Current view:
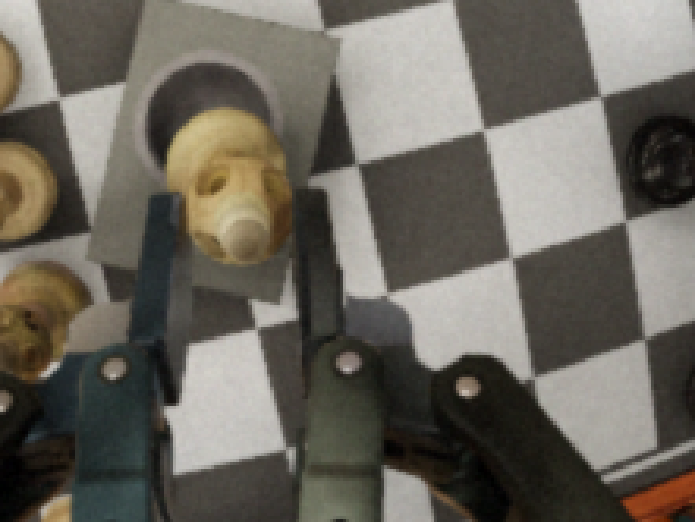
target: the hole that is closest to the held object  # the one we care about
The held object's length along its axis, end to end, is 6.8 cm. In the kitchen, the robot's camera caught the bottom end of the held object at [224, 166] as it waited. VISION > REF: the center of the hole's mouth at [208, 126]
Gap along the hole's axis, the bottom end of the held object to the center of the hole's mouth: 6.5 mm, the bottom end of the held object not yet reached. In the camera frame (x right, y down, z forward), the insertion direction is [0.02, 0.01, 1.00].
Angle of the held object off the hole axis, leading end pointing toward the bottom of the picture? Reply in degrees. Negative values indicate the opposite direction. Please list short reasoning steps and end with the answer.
Leading end at [224, 166]
50 mm back along its center line: [243, 219]
If it were straight, that would be at [224, 183]
The difference has a component of 35.6 px toward the bottom of the picture
At about 5.43 px/mm, that's 35.6 / 5.43 = 6.6 mm
Its rear end leans asin(6.6 / 50) = 8° that way, so its leading end points toward the top of the picture
=> -8

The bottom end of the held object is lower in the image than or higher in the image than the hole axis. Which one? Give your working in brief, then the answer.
Leading end at [224, 166], hole at [208, 126]
Gap along the axis ≈ 6.5 mm
Pushed straight in, it lands at [224, 165]
Its miss has a component of 38.4 px toward the bottom of the picture
Scale that way ≈ 4.04 px/mm
Offset = 38.4 / 4.04 = 9.5 mm
=> Lower

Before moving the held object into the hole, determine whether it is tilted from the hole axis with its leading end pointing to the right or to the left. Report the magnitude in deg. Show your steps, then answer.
Leading end at [224, 166]
50 mm back along its center line: [243, 219]
If it were straight, that would be at [224, 183]
The difference has a component of 19.0 px to the right
At about 5.47 px/mm, that's 19.0 / 5.47 = 3.5 mm
Its rear end leans asin(3.5 / 50) = 4° that way, so its leading end points to the left
=> 4° left

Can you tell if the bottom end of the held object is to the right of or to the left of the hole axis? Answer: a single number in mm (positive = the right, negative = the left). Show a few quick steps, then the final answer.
Leading end at [224, 166], hole at [208, 126]
Gap along the axis ≈ 6.5 mm
Pushed straight in, it lands at [224, 165]
Its miss has a component of 16.0 px to the right
Scale that way ≈ 4.04 px/mm
Offset = 16.0 / 4.04 = 4.0 mm
=> 4.0

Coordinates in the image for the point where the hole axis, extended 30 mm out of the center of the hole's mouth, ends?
[205, 129]

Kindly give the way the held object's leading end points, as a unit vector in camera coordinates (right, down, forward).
[-0.05, -0.12, 0.99]
